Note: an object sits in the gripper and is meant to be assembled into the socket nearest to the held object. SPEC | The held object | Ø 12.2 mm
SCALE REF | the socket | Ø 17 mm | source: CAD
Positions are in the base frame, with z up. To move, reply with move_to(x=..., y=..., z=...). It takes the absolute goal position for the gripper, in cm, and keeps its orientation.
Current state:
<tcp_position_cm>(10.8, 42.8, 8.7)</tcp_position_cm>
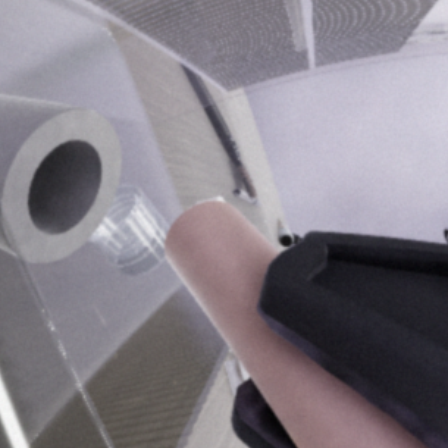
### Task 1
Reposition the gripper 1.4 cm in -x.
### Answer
move_to(x=9.4, y=42.8, z=8.7)
